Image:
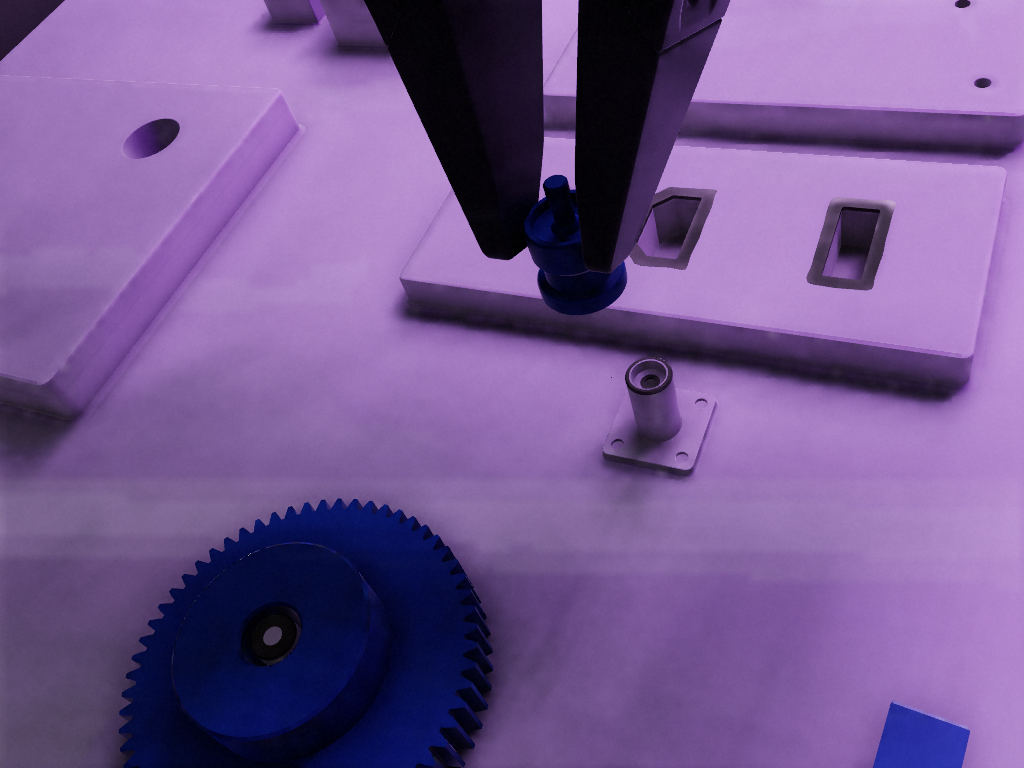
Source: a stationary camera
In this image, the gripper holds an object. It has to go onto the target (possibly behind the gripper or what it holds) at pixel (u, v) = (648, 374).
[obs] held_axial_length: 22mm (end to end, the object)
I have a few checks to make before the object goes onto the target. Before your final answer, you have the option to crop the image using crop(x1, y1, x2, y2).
crop(420, 180, 740, 500)
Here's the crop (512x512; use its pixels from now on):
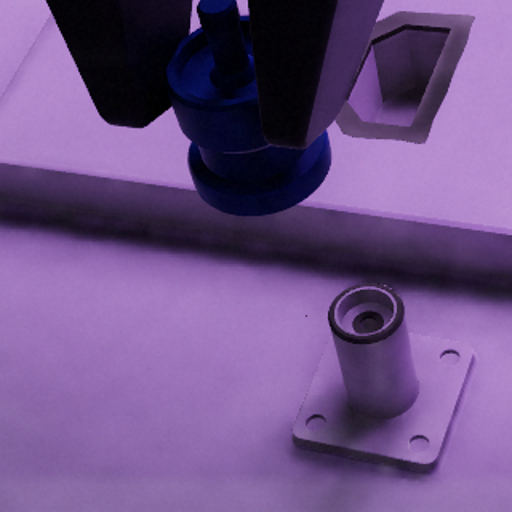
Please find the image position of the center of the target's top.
[365, 310]
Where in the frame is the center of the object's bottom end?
[262, 168]
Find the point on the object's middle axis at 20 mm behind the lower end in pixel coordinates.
[220, 20]
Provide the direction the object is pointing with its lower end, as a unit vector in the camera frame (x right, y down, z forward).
[0.25, 0.62, 0.74]
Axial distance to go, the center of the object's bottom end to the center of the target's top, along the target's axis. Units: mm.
19 mm
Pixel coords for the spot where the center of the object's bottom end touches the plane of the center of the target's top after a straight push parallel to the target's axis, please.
[294, 286]
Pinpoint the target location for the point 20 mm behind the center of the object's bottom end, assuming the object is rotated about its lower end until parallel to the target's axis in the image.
[223, 21]
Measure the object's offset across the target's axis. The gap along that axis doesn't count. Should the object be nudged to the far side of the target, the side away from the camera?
No
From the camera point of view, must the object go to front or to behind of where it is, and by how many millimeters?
To front, 6 mm
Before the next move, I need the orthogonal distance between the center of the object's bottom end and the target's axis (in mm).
9 mm
